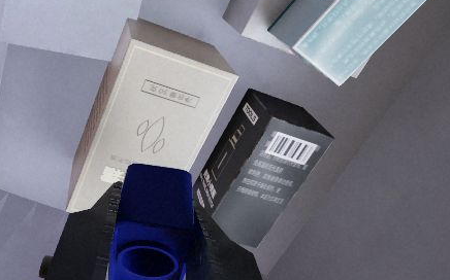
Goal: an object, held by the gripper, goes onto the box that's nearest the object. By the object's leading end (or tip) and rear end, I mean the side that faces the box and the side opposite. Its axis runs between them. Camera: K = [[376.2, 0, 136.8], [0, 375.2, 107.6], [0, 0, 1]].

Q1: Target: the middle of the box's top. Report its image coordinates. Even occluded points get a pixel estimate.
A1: (146, 149)
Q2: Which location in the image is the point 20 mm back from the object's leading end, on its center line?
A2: (148, 254)
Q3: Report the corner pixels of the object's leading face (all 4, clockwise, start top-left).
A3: (126, 158), (195, 167), (177, 243), (121, 234)
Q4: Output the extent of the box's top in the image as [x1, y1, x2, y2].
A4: [64, 38, 240, 233]
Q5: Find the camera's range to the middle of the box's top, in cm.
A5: 17.5 cm
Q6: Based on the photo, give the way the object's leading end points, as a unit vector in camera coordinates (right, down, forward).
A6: [0.13, -0.62, 0.77]
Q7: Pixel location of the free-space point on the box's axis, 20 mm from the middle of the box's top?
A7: (150, 175)
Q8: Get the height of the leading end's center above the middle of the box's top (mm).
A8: 37.6 mm
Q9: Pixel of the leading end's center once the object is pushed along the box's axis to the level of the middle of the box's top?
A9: (145, 149)
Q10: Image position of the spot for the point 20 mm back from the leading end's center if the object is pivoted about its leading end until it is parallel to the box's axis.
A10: (160, 246)
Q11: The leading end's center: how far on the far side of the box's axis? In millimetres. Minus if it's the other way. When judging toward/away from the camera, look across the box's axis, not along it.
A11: 0.2
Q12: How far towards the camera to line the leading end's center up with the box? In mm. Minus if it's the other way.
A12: 0.2
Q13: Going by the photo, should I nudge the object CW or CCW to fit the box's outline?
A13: Nudge it 17.2° CW.
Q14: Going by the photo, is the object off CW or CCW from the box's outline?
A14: It's off 17.2° CCW.
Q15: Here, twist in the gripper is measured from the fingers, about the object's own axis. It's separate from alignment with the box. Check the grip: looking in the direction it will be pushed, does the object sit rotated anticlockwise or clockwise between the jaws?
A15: It sits rotated anticlockwise between the jaws.
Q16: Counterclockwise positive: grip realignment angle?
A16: -7.3°
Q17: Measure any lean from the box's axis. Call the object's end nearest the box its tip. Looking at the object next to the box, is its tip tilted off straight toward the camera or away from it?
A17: Its tip is tilted off toward the camera.
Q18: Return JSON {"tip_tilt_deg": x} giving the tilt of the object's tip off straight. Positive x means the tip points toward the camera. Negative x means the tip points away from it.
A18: {"tip_tilt_deg": 10.4}
